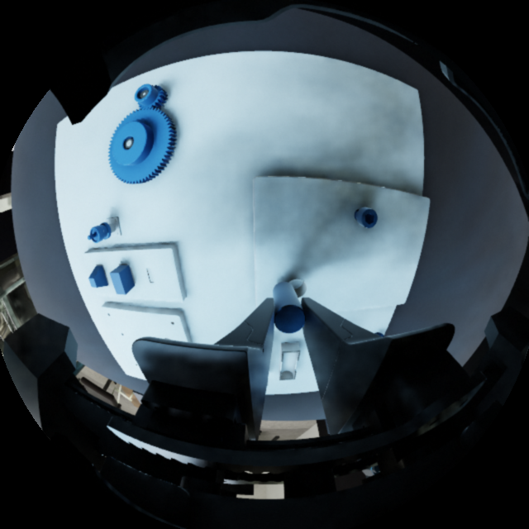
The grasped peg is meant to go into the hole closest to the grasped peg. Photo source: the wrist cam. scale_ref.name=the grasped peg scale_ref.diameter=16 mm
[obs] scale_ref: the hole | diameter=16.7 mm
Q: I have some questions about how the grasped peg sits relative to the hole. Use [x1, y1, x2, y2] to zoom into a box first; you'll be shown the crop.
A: [230, 260, 330, 360]
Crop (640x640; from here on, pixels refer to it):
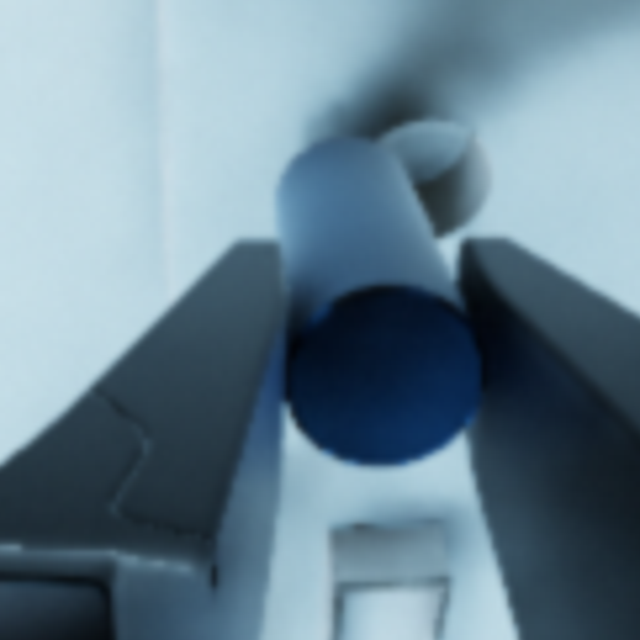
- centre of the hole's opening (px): [423, 183]
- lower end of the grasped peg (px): [343, 202]
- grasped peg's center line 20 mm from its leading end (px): [357, 259]
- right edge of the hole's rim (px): [491, 165]
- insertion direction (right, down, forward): [-0.01, -0.40, 0.92]
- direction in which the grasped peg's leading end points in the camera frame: [0.03, -0.15, 0.99]
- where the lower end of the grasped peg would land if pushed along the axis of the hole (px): [339, 183]

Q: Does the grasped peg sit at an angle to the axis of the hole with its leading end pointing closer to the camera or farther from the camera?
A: farther

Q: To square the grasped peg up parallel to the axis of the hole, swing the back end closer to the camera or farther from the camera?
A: farther

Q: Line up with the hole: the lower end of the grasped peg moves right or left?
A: right

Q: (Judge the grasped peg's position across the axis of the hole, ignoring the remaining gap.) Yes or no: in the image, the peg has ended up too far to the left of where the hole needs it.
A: Yes

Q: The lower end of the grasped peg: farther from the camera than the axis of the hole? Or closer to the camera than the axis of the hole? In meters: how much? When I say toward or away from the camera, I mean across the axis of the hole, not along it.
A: 0.0029 m closer
